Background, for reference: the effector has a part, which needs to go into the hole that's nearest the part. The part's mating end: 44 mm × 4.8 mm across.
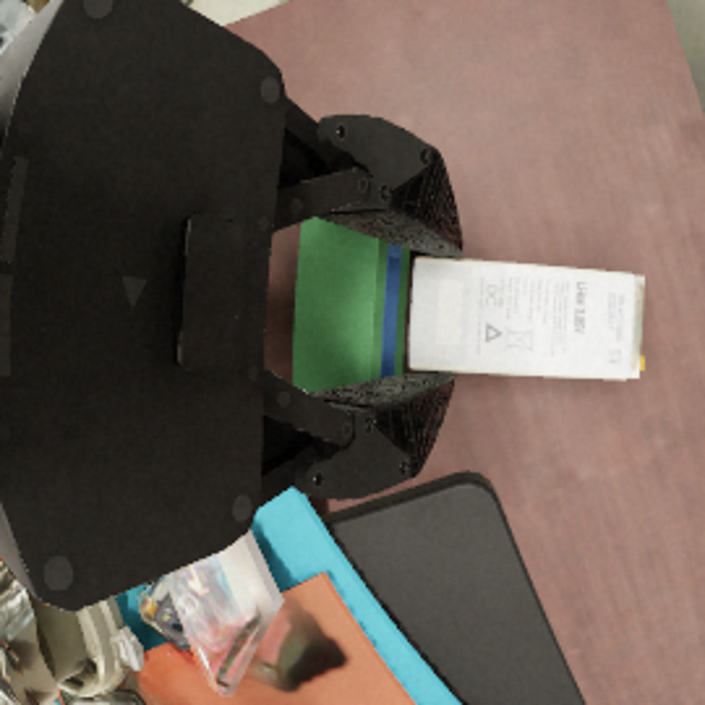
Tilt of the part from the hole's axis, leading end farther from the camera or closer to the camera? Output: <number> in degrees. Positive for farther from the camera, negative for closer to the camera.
-19
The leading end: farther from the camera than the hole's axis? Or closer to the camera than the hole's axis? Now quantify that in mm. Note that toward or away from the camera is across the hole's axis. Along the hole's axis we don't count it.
Unclear from this view: somewhere between 4 mm farther and 14 mm farther. A closer look or another angle would help.
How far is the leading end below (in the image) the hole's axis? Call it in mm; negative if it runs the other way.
-3
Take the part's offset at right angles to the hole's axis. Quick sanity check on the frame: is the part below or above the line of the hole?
Above
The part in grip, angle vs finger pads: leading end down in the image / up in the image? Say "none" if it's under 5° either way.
none
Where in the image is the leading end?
[410, 312]
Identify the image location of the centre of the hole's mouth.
[390, 319]
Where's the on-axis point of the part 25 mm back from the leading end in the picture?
[473, 316]
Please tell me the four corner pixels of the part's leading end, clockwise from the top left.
[414, 255], [415, 257], [407, 368], [406, 369]
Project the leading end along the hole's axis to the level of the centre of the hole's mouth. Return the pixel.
[399, 311]
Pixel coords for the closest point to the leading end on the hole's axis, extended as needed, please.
[401, 319]
